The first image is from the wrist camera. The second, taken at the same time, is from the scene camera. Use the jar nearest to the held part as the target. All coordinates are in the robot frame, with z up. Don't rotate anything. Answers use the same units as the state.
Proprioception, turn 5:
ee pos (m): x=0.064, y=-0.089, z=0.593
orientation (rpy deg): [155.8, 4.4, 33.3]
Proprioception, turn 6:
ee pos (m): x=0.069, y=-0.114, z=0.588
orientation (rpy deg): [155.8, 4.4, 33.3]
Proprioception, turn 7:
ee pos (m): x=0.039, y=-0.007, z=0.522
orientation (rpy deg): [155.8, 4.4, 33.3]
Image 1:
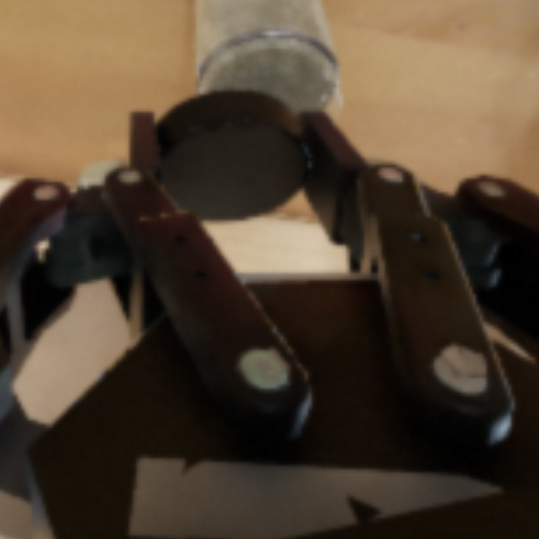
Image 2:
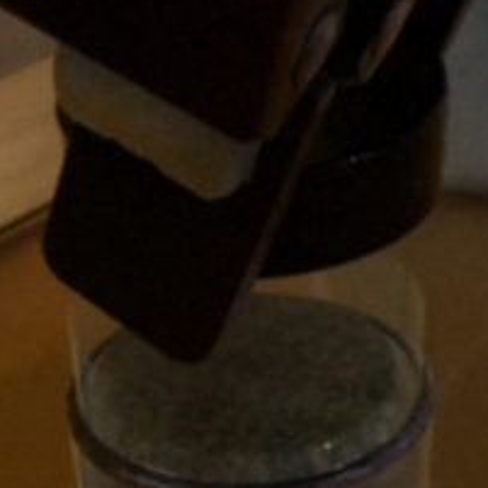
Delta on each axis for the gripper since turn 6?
x=-0.030, y=0.107, z=-0.066
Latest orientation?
[155.8, 4.4, 33.3]
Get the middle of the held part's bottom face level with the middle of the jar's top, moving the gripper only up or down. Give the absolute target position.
x=0.039, y=-0.007, z=0.513
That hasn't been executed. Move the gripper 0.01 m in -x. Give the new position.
x=0.029, y=-0.007, z=0.522
